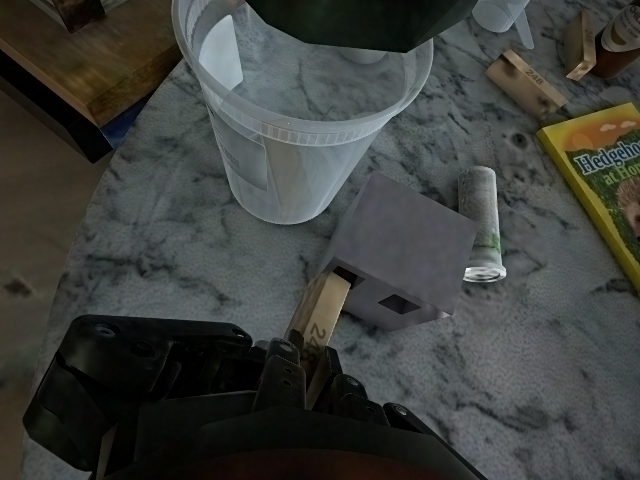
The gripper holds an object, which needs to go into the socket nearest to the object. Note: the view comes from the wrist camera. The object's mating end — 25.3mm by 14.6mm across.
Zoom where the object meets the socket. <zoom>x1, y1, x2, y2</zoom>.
<zoom>250, 220, 400, 370</zoom>
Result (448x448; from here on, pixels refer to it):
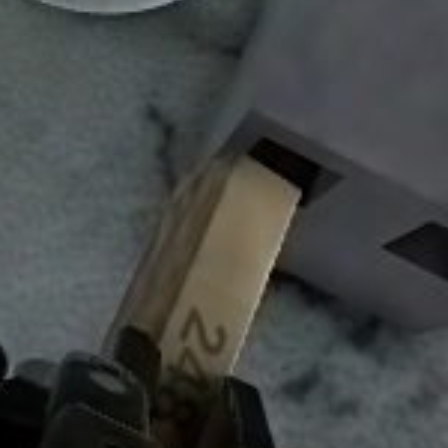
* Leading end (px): (238, 182)
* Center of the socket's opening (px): (284, 174)
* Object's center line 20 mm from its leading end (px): (195, 279)
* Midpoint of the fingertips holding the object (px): (161, 411)
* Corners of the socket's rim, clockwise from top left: (263, 135), (346, 177), (303, 209), (229, 172)
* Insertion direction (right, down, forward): [0.41, -0.83, 0.39]
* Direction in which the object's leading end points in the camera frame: [0.39, -0.79, 0.48]
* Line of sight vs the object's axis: 66.7°
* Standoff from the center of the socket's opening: 5 mm
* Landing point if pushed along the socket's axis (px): (249, 157)
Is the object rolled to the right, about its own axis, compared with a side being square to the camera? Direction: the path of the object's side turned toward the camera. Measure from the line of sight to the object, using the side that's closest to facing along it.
Yes
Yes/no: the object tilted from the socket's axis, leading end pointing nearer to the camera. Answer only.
No
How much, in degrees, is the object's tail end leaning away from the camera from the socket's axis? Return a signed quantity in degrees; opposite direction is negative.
-5.8
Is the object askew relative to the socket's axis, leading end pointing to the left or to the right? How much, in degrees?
0.6° left
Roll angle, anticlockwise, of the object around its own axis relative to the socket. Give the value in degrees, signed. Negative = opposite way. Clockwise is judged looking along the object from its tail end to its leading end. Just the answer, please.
-14.6
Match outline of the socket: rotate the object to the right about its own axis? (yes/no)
No
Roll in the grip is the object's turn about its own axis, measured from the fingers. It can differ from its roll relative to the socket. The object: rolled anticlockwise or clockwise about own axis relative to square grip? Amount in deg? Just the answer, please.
14.4° clockwise
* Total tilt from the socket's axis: 5.8°
